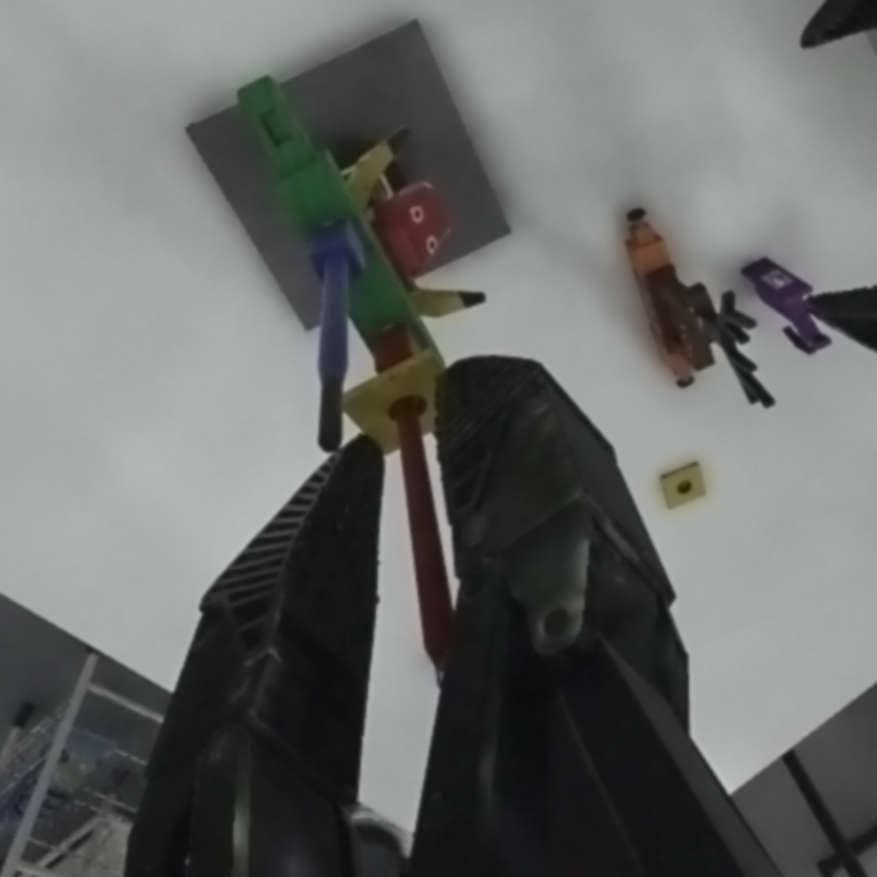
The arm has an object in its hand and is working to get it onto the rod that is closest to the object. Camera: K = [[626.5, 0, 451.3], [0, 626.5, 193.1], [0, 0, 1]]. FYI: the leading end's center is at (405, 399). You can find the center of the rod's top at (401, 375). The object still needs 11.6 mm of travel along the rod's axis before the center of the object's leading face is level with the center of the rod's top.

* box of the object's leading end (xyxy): [336, 346, 468, 446]
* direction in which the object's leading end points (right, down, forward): [-0.27, -0.52, 0.81]
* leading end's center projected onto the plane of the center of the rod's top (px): (401, 376)
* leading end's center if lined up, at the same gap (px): (404, 398)
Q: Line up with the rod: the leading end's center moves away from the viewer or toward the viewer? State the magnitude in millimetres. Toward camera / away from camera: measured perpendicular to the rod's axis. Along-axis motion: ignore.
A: 0 mm
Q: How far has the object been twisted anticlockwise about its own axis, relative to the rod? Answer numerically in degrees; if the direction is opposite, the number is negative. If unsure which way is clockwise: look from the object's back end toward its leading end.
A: 1.1
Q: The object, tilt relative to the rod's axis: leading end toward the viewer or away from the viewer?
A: toward
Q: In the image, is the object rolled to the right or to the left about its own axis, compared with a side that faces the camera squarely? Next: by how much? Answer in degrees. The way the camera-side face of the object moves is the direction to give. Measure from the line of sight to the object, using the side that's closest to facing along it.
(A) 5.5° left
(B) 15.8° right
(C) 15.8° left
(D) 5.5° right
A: C
